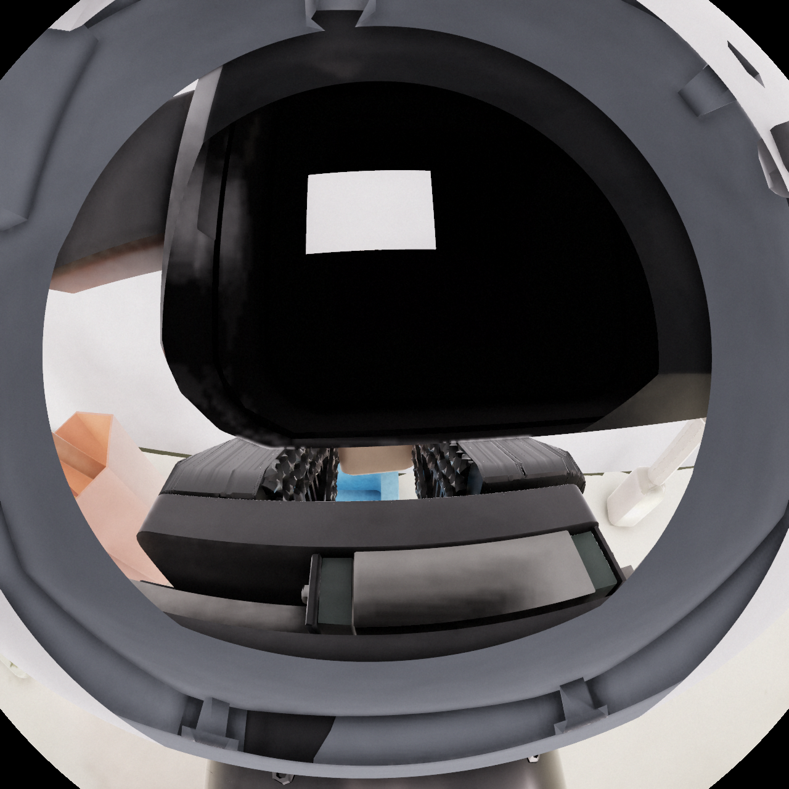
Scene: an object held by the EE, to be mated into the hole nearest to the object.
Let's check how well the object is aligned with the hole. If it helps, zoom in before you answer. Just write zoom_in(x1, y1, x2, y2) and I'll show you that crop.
zoom_in(280, 380, 480, 580)
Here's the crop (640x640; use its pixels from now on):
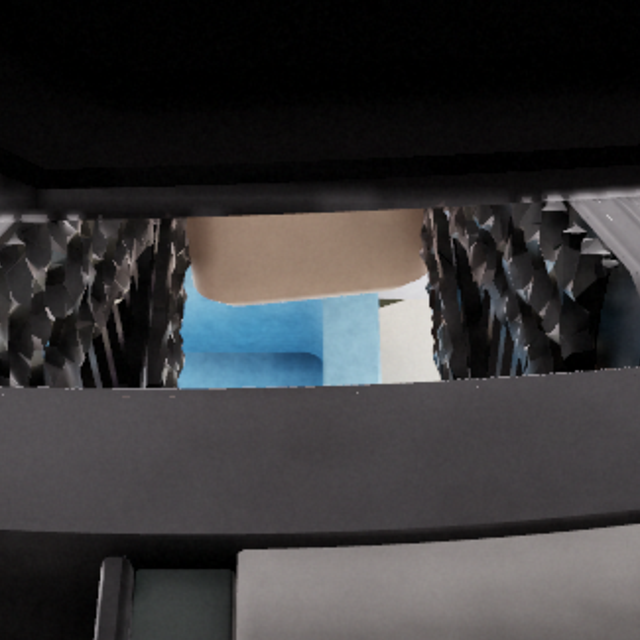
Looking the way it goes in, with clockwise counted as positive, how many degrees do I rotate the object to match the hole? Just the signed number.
+7
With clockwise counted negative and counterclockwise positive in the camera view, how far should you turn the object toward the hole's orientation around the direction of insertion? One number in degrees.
-7°
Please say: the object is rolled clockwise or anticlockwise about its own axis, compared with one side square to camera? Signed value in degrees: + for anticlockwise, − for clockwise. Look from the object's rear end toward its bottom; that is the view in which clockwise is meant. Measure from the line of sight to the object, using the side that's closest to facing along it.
3
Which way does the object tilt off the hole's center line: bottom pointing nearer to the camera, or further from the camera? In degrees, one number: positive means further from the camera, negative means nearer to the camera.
-12
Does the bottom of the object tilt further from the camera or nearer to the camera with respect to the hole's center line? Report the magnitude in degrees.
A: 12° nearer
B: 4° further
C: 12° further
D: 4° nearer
A
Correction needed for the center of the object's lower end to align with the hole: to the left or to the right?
Left
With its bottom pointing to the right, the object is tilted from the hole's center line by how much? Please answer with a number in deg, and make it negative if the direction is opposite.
-1
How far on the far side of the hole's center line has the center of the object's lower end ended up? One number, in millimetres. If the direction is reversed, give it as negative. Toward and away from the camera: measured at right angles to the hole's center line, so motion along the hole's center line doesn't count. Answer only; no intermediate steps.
-3.5
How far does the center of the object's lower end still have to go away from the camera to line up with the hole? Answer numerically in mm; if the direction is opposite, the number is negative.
3.5
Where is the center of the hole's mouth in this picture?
(223, 354)
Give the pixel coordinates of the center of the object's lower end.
(307, 244)
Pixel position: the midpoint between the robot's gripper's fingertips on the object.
(301, 92)
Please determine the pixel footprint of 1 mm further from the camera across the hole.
5.9
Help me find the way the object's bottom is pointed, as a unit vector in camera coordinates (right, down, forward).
[0.01, 0.83, 0.55]
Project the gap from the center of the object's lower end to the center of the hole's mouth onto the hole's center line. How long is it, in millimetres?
30.7 mm
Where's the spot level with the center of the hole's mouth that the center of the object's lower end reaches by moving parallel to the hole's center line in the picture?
(316, 362)
